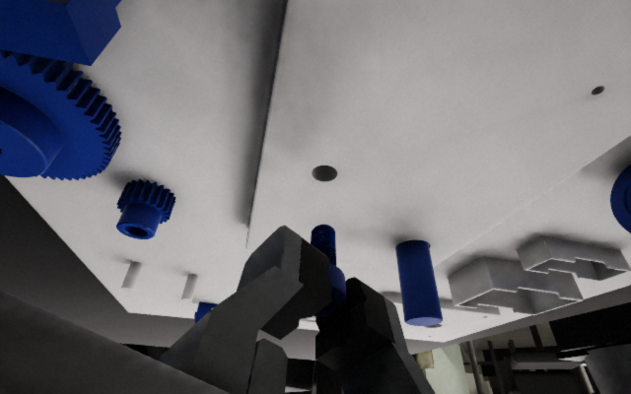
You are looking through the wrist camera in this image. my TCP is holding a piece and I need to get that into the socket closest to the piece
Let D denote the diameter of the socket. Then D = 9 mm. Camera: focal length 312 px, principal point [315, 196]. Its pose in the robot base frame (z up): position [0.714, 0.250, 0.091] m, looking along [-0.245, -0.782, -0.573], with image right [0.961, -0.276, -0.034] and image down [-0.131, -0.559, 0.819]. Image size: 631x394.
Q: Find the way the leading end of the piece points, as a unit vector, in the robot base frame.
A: [-0.11, -0.38, -0.92]
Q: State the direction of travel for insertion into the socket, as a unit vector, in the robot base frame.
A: [0.00, 0.00, -1.00]
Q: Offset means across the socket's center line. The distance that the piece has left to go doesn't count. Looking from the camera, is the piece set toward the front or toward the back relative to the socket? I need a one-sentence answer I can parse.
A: It is set toward the back.
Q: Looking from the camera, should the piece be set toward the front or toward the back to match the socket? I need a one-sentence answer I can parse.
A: It should be set toward the front.
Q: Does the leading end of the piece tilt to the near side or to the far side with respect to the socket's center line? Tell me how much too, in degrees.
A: far side, 23 degrees
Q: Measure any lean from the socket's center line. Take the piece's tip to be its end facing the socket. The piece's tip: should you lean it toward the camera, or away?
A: toward
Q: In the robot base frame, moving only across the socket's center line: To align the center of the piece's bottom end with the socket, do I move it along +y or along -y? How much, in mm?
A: +y, 5.9 mm
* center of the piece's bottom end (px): [323, 233]
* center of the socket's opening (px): [324, 173]
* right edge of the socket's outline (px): [337, 174]
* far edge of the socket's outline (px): [324, 181]
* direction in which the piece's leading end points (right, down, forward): [0.03, -0.52, 0.85]
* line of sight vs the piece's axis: 38 degrees
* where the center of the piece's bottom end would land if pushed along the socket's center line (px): [324, 184]
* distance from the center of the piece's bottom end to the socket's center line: 6.1 mm
